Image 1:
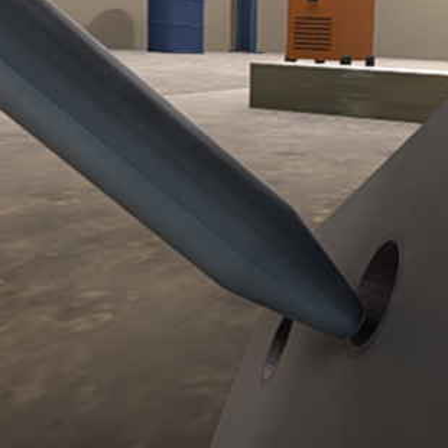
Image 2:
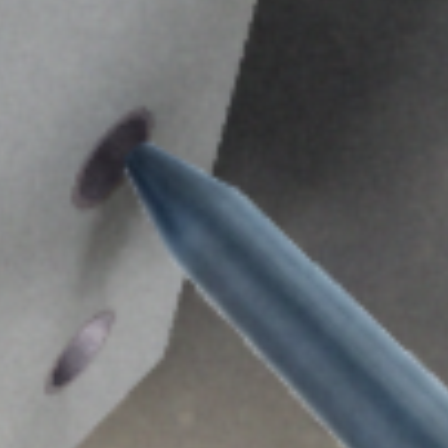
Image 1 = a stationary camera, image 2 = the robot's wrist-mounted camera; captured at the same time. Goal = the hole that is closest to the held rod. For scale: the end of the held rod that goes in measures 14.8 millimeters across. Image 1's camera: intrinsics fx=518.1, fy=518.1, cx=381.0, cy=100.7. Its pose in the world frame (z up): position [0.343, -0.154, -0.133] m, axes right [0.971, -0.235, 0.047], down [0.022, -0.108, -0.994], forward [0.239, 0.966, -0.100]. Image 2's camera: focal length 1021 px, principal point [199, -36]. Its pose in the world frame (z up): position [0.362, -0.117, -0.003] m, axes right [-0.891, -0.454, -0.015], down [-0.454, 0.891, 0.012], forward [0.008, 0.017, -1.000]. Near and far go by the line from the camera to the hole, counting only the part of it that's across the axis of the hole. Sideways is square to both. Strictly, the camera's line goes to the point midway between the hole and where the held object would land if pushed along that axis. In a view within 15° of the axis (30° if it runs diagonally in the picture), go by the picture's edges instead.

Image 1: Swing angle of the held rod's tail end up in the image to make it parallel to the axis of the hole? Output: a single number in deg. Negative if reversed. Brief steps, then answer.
Leading end at [355, 325]
50 mm back along its center line: [89, 106]
If it were straight, that would be at [20, 194]
The difference has a component of 108.0 px up in the image
At about 7.82 px/mm, that's 108.0 / 7.82 = 13.8 mm
Its tail end leans asin(13.8 / 50) = 16° that way, so its leading end points down in the image
Final answer: -16
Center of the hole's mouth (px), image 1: [373, 291]
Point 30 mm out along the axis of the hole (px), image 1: [188, 215]
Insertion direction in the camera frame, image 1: [0.88, 0.43, 0.19]
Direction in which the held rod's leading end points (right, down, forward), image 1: [0.74, 0.67, 0.13]
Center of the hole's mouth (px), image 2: [113, 159]
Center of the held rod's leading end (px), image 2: [135, 154]
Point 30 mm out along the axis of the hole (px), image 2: [259, 269]
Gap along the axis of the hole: 0.7 mm
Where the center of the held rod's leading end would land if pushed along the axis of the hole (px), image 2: [132, 152]
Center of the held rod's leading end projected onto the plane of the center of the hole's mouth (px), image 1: [359, 326]
